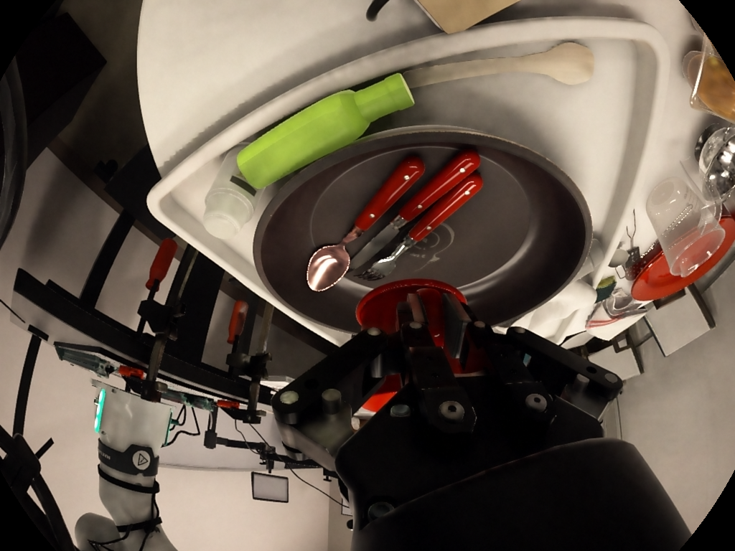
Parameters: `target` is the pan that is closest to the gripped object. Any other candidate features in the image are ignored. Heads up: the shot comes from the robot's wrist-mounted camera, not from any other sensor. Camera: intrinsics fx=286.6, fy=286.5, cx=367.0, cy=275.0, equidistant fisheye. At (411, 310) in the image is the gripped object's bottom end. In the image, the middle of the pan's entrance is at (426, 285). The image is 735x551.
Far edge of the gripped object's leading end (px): (414, 334)
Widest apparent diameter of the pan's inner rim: 323 px
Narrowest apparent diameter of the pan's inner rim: 194 px
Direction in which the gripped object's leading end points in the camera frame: [0.03, -0.78, 0.62]
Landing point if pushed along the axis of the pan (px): (410, 278)
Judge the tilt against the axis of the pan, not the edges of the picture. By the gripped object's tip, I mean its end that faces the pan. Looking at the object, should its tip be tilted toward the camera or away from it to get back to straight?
toward
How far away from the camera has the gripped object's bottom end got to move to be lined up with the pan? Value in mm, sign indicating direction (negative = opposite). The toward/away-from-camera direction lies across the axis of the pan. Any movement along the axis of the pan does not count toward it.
14.7
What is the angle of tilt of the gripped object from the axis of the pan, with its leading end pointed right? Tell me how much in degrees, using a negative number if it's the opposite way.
-1
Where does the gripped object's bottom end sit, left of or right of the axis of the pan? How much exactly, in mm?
Left, 14.3 mm
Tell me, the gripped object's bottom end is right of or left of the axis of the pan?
Left
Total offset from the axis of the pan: 20.5 mm
